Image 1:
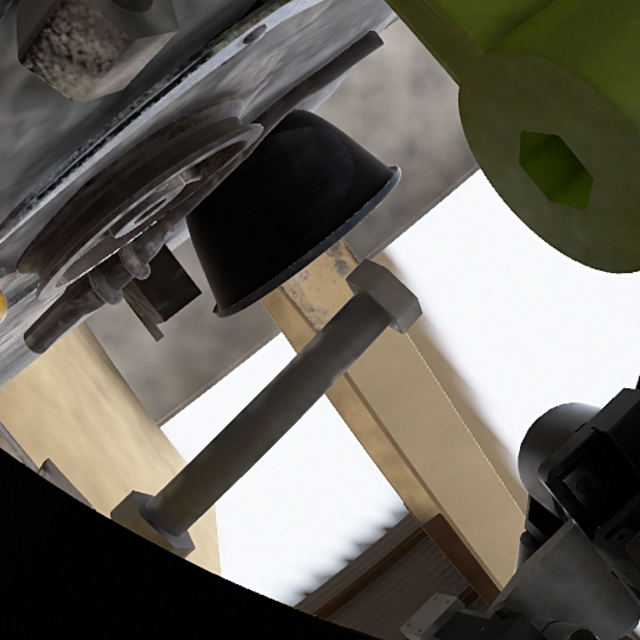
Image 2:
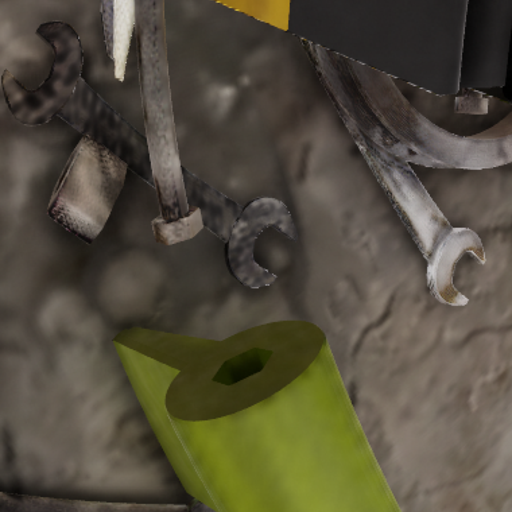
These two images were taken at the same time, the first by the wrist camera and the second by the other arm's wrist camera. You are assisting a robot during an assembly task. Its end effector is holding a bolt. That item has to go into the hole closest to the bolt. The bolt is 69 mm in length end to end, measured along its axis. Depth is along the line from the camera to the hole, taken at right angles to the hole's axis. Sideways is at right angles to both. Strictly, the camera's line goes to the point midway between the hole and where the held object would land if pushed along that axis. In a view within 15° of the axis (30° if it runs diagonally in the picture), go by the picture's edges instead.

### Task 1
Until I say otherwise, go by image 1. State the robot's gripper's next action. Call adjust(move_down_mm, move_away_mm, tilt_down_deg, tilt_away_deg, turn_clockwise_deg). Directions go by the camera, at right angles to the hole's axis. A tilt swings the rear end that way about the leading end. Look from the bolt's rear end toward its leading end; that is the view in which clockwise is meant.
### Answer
adjust(3.0, -2.3, -7, 0, 0)
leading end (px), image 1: [393, 286]
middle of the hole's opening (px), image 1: [554, 170]
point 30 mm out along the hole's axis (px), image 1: [406, 305]
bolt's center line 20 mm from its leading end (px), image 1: [290, 394]
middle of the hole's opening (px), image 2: [242, 365]
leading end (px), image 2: [179, 234]
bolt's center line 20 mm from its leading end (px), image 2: [160, 130]
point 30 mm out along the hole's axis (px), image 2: [193, 224]
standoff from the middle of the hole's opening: 29.1 mm
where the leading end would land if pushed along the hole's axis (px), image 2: [227, 370]
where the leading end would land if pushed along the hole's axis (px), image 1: [535, 161]
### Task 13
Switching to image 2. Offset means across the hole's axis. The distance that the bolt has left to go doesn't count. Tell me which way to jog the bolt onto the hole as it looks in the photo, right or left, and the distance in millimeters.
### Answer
Right, 3.5 millimeters
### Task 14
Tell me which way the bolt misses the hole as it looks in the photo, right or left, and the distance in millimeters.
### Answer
Left, 3.5 millimeters
